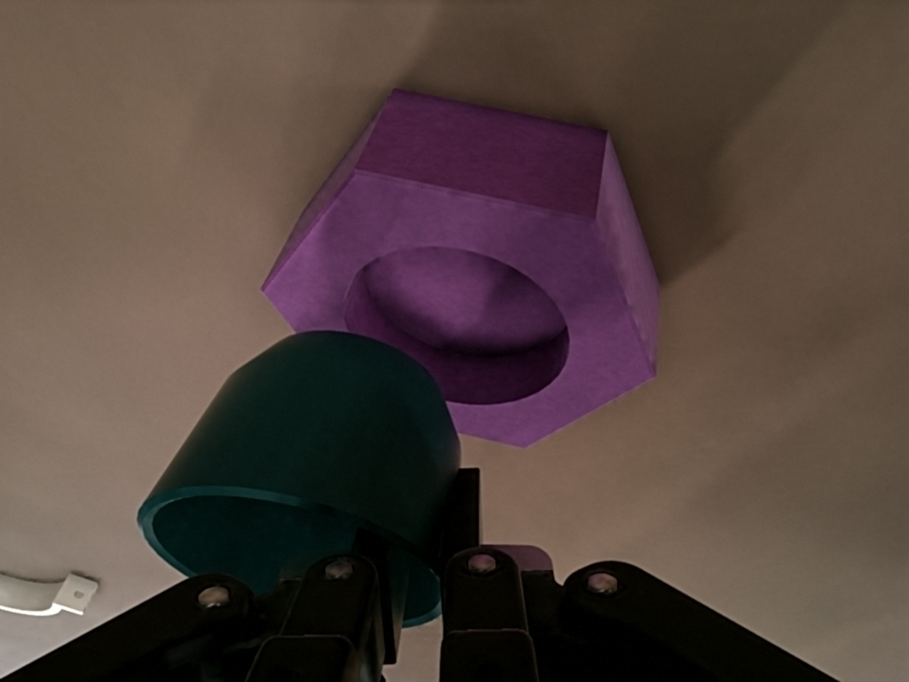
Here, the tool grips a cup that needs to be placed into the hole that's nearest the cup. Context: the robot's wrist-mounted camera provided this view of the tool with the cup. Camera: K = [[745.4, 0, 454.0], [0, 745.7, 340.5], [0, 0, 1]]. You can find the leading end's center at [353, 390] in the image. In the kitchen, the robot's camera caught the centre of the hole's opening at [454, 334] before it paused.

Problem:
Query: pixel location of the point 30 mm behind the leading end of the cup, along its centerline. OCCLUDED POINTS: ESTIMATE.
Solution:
[317, 504]
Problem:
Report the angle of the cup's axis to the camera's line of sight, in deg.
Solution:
57 degrees
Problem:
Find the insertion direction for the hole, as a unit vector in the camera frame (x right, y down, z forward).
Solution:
[0.21, -0.74, 0.64]
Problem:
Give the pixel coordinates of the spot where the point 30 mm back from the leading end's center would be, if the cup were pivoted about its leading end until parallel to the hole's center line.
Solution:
[312, 501]
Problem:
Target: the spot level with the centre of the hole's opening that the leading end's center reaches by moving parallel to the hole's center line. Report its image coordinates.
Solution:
[379, 323]
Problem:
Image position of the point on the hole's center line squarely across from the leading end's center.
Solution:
[434, 403]
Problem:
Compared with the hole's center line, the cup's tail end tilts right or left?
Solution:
right
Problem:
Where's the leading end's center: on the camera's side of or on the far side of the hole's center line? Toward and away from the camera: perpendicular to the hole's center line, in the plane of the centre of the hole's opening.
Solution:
far side
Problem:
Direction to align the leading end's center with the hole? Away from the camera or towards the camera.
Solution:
towards
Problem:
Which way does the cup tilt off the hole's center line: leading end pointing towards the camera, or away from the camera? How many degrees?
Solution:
towards, 1 degree
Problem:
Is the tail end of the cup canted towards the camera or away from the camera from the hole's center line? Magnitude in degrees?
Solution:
away, 1 degree
